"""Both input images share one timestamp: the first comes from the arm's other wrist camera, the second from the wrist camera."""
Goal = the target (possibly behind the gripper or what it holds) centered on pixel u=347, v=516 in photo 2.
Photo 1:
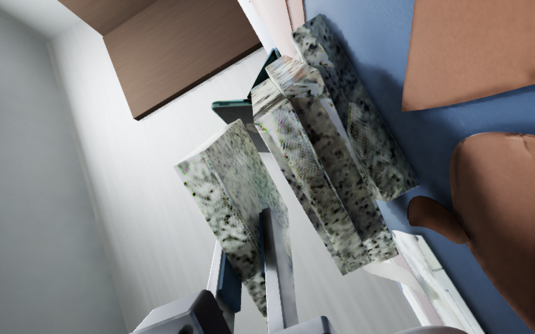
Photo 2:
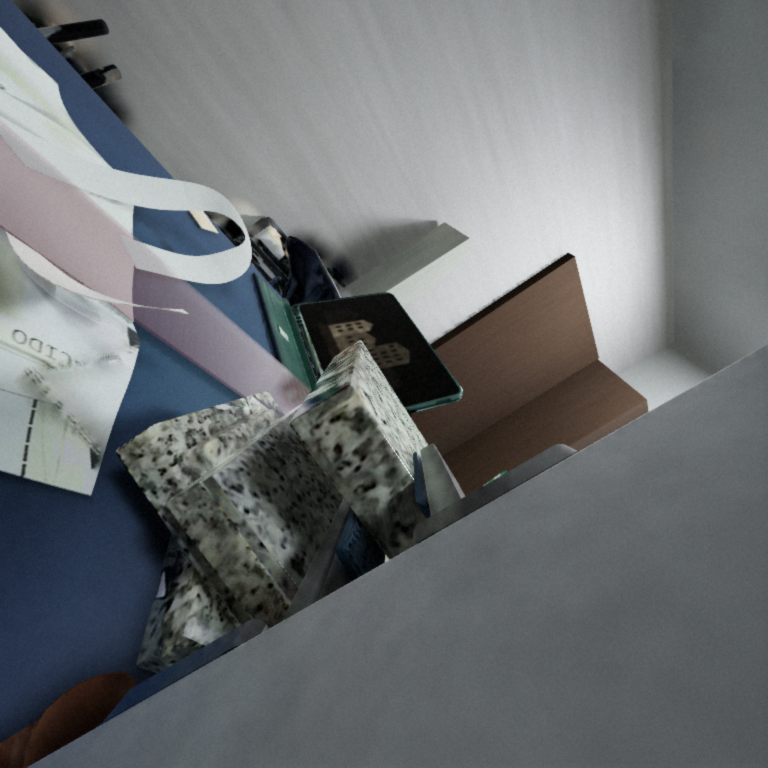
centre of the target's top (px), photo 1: (287, 165)
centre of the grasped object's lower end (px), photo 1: (261, 192)
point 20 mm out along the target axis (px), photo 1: (265, 176)
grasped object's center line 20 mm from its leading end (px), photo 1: (240, 202)
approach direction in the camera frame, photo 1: [0.87, -0.47, -0.13]
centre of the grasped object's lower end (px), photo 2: (384, 473)
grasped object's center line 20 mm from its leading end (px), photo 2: (419, 452)
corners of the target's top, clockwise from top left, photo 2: (211, 474), (312, 396), (410, 535), (414, 745)
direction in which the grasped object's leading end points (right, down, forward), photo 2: [-0.85, 0.53, 0.07]
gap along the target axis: 28.7 mm
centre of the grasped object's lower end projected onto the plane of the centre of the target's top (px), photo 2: (336, 503)
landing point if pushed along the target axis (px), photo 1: (293, 175)
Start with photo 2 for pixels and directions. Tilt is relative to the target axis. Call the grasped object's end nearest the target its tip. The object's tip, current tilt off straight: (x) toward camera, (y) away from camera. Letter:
x
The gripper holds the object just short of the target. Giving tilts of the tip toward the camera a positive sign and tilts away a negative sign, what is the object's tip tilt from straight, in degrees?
+3.6°
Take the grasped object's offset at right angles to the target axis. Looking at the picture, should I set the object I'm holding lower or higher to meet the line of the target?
lower
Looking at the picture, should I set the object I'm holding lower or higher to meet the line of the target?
lower
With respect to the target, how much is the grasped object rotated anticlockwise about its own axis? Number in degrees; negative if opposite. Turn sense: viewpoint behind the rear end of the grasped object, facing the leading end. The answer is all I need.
6.3
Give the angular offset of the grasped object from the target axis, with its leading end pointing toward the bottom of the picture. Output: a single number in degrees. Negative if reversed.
-0.9
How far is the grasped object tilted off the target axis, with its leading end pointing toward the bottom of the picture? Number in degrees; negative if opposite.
-0.9
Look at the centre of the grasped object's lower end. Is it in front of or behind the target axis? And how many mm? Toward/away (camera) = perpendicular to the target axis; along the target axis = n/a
in front, 5.6 mm
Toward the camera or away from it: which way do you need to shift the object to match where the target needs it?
Away
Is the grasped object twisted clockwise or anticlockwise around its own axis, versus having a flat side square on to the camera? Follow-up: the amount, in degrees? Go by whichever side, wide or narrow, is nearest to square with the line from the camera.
anticlockwise, 22.8°
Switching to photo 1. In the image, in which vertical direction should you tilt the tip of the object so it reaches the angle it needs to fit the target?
Up
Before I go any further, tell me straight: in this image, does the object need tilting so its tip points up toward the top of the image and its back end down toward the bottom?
Yes
